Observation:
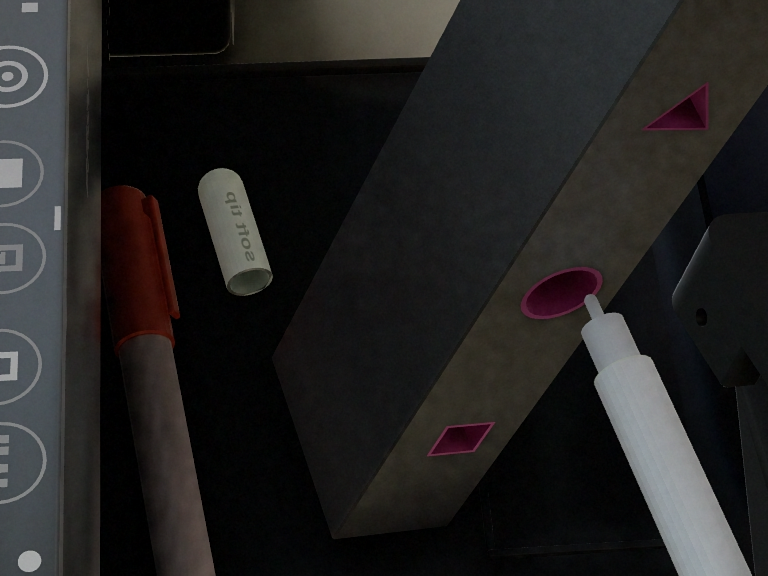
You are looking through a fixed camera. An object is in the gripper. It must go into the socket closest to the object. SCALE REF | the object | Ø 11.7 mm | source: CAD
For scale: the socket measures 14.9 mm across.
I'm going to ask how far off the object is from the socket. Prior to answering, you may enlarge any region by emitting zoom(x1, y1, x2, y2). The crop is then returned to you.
zoom(448, 190, 768, 510)
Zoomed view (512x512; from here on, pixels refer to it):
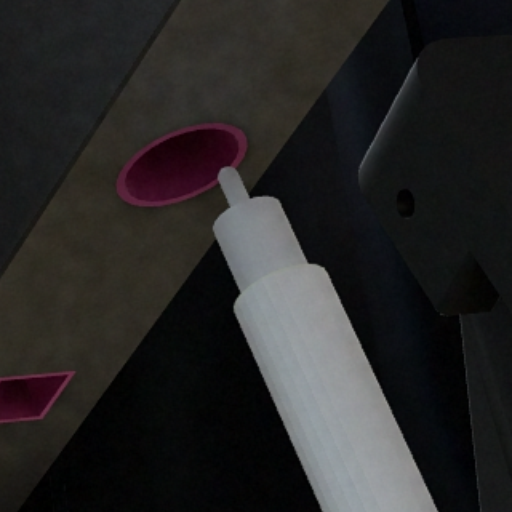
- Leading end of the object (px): (224, 168)
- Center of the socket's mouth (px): (181, 165)
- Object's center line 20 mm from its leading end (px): (286, 306)
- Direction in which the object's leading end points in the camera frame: [-0.31, -0.81, 0.50]
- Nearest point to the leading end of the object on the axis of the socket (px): (192, 190)
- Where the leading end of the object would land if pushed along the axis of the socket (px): (213, 143)
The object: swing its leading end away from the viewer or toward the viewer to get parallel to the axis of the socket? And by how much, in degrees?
Away, 1°
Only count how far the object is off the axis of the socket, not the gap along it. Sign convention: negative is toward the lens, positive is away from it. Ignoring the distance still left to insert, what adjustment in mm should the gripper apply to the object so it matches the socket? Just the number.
2
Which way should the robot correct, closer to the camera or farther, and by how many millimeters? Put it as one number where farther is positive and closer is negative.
+2 mm
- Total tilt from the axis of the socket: 1°
